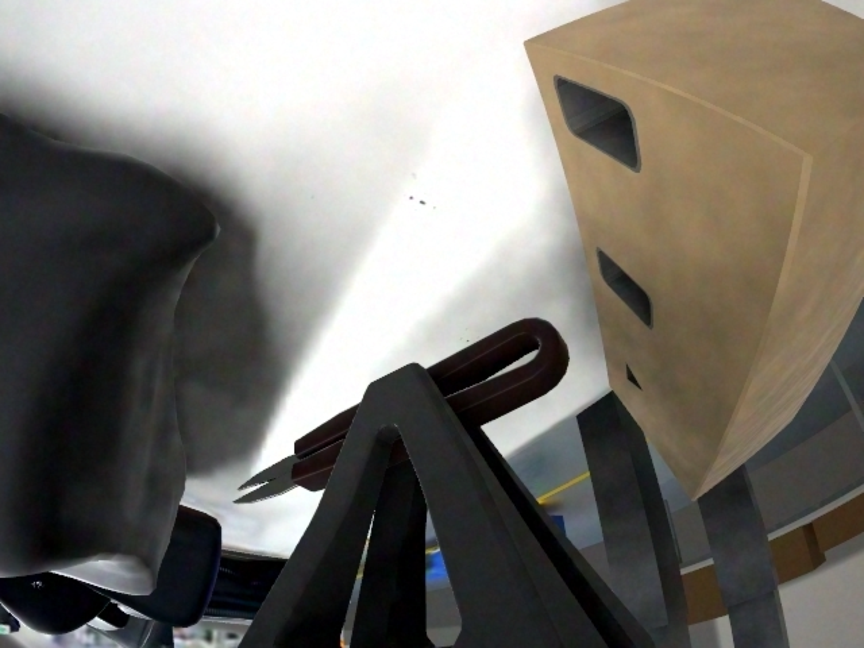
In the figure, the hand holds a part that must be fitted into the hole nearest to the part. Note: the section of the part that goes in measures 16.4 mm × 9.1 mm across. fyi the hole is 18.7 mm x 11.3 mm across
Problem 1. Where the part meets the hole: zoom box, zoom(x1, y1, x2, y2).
zoom(400, 140, 700, 440)
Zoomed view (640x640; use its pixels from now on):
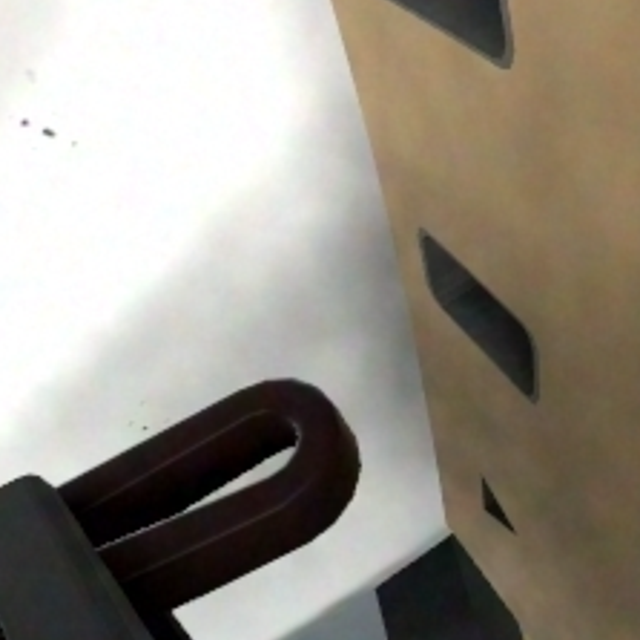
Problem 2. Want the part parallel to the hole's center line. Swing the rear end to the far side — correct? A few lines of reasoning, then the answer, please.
If it were straight, the part would be seen about 80° from end-on
It's seen about 94° from end-on
Its rear end leans 94 - 80 = 14° to the far side, so its leading end points to the near side
Final answer: no
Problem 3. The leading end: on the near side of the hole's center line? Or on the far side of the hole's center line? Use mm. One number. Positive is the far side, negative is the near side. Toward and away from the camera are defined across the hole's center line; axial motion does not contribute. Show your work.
Leading end at [347, 423], hole at [477, 314]
Gap along the axis ≈ 18.6 mm
Pushed straight in, it lands at [500, 325]
Its miss has a component of 13.8 px to the near side
Scale that way ≈ 3.38 px/mm
Offset = 13.8 / 3.38 = 4.1 mm
Final answer: -4.1
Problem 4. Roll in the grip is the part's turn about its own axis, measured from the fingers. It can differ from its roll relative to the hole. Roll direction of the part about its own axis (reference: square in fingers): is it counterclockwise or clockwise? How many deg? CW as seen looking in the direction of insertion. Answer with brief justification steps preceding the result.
Across its leading end, its midline runs from [333, 392] to [361, 457]
Square in the fingers, that would run from [332, 390] to [363, 459]
So it's rolled about 6° counterclockwise
Final answer: 6° counterclockwise
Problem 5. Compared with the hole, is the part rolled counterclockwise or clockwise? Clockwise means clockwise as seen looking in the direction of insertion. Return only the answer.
counterclockwise
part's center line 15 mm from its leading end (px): [212, 495]
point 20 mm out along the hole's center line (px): [318, 415]
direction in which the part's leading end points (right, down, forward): [0.82, -0.47, -0.32]
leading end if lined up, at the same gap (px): [330, 408]
